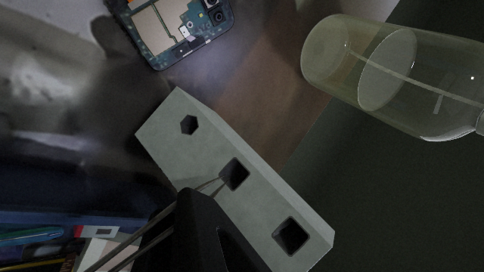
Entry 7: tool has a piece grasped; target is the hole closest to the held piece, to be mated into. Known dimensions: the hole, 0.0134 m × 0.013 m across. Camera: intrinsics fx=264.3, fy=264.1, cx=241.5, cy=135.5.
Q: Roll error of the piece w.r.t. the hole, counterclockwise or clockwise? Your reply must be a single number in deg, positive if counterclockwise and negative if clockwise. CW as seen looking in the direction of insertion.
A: -12

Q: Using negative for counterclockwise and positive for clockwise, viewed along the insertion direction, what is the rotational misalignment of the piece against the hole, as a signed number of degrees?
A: +12°

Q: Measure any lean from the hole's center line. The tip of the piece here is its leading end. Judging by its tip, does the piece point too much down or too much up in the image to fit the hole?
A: up

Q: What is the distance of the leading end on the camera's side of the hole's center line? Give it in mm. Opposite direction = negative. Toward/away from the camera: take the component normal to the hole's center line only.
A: 0.6

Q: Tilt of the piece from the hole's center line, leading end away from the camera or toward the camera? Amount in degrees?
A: Away, 11 deg

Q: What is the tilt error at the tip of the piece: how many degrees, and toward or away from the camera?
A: 11° away from the camera

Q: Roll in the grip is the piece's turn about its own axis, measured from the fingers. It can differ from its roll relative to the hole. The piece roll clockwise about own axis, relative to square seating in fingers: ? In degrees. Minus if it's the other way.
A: 2
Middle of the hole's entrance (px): (234, 174)
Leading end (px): (227, 177)
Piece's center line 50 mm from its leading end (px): (189, 205)
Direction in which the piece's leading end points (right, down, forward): [0.20, -0.03, 0.98]
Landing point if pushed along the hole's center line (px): (234, 178)
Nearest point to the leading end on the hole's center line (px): (227, 172)
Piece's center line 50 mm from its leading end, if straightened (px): (170, 167)
